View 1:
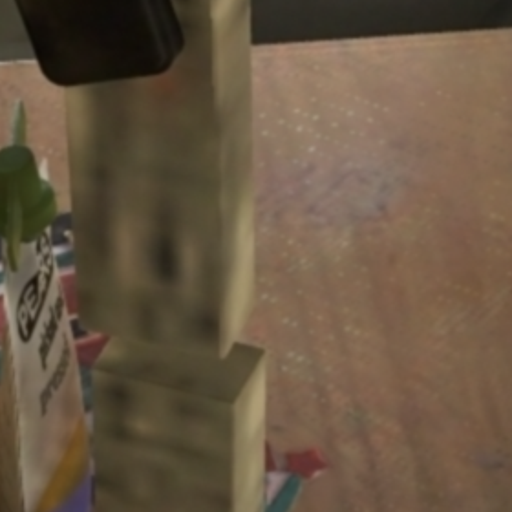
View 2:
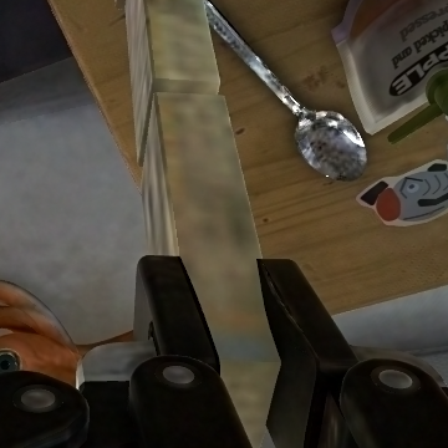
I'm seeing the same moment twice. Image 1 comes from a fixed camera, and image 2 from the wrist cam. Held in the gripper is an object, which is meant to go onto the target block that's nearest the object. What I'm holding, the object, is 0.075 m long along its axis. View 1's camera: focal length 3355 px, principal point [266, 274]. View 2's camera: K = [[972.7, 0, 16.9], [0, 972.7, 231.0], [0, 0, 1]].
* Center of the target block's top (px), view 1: [178, 357]
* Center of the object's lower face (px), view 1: [167, 317]
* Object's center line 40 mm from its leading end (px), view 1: [156, 112]
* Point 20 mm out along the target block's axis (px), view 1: [176, 259]
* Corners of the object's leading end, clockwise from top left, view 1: [112, 275], [257, 305], [224, 361], [77, 330]
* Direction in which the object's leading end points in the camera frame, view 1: [0.02, 0.79, 0.61]
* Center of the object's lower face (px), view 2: [180, 141]
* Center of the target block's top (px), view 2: [177, 126]
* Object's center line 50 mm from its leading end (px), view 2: [206, 301]
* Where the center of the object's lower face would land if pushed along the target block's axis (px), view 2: [177, 120]
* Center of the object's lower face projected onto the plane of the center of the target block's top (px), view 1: [168, 356]

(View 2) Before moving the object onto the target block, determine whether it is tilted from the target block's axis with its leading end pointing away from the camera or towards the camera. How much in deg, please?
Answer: Away, 1 degree

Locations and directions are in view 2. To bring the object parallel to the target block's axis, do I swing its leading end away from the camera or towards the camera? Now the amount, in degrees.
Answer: Towards, 1 degree

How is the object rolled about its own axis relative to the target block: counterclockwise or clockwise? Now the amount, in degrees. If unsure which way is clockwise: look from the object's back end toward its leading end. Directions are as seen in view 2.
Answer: Counterclockwise, 1 degree

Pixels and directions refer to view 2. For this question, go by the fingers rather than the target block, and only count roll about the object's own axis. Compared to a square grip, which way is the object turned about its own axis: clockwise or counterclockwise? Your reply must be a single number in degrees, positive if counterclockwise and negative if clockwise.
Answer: 0

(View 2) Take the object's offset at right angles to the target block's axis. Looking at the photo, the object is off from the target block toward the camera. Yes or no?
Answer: Yes

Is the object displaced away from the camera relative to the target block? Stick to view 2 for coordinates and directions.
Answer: No

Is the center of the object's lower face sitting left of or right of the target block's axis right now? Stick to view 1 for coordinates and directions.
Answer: Left

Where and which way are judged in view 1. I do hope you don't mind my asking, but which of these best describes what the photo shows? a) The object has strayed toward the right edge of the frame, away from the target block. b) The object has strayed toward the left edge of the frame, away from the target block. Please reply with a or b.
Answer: b
